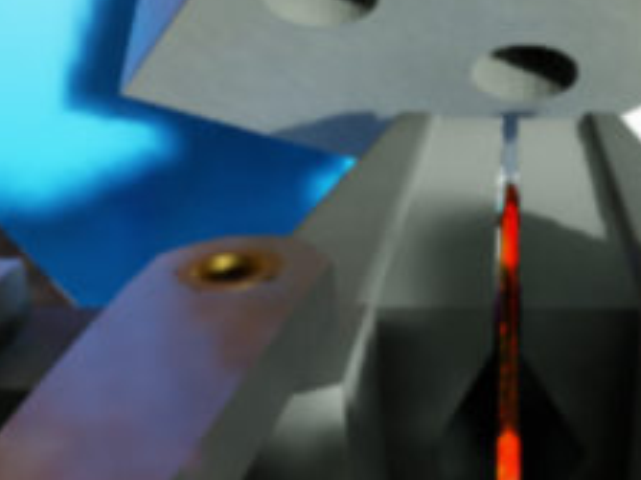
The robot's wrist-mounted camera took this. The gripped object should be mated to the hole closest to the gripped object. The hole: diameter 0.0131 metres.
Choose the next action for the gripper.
Tilt the gripped object's rear end 19° toward the viewer, pivoting on its leading end. Move the gripped object 1.8 mm to the right. Then guide it straight in.
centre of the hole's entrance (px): [525, 74]
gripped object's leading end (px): [511, 183]
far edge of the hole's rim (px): [524, 100]
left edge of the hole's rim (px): [470, 75]
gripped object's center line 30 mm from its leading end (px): [510, 439]
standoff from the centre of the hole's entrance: 14.6 mm
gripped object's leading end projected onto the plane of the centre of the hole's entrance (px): [510, 76]
